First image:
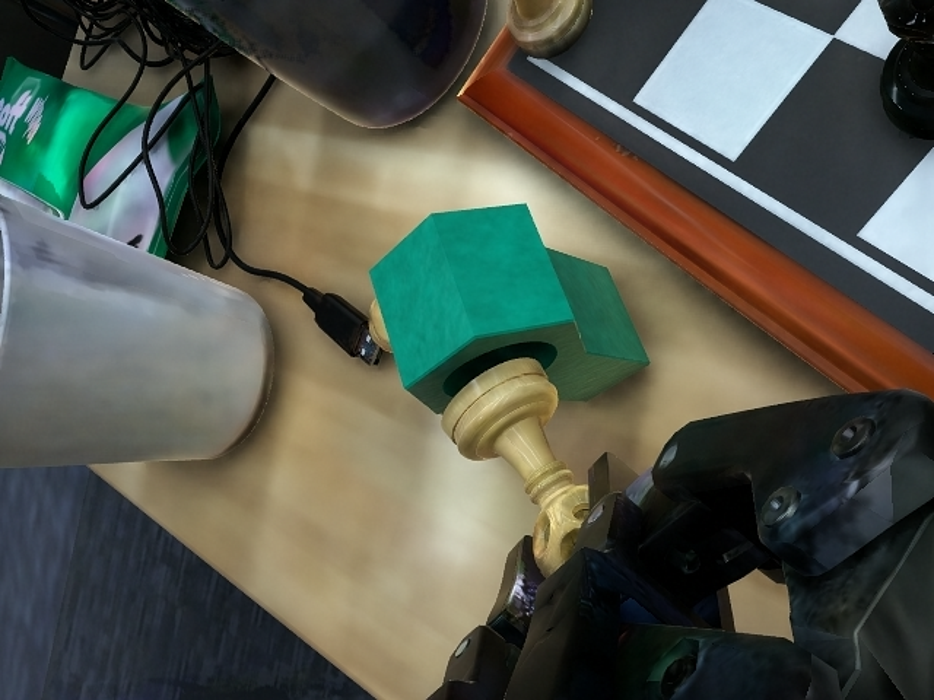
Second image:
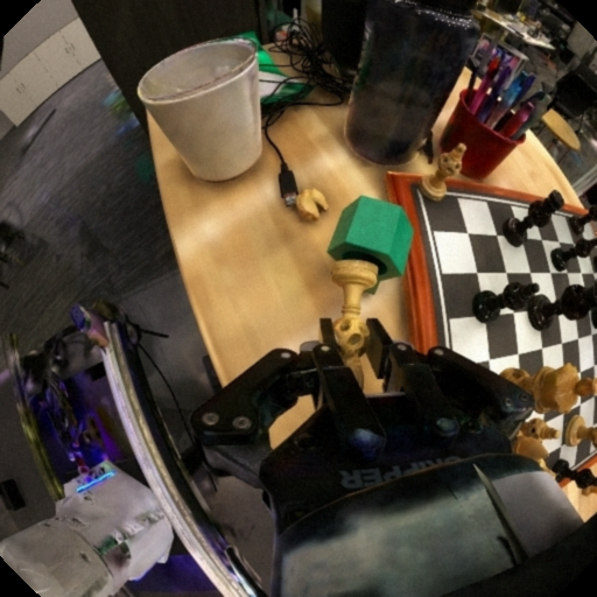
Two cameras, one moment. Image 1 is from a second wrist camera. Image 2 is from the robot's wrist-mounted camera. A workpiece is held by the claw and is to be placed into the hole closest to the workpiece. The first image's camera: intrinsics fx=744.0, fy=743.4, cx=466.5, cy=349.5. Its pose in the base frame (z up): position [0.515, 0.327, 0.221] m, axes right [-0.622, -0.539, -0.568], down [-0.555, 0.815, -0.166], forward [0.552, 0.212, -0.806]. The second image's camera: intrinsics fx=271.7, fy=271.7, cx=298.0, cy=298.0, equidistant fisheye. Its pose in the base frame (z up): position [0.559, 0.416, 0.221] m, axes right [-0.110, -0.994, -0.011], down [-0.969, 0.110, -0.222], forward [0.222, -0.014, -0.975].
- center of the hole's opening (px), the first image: [500, 371]
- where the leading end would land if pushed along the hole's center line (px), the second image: [356, 261]
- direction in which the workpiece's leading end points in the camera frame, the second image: [0.11, -0.97, 0.20]
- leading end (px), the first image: [492, 398]

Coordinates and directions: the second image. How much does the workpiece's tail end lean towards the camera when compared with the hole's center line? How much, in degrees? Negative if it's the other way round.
-2

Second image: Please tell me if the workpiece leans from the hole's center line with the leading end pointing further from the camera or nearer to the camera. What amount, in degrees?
2° nearer
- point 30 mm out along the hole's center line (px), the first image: [539, 479]
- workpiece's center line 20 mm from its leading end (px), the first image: [533, 458]

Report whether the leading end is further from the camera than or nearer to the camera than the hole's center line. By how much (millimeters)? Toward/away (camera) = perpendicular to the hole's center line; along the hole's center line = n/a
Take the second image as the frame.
0.3 mm further
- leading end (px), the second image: [354, 268]

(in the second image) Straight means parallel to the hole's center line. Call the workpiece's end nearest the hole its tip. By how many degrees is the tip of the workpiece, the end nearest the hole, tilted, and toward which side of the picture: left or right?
15° to the left

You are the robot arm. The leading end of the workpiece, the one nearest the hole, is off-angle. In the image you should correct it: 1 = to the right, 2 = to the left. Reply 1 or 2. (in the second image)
1
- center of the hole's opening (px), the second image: [364, 263]
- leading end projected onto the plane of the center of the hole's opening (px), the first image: [486, 380]
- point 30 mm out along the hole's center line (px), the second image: [349, 306]
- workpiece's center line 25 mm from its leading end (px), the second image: [352, 306]
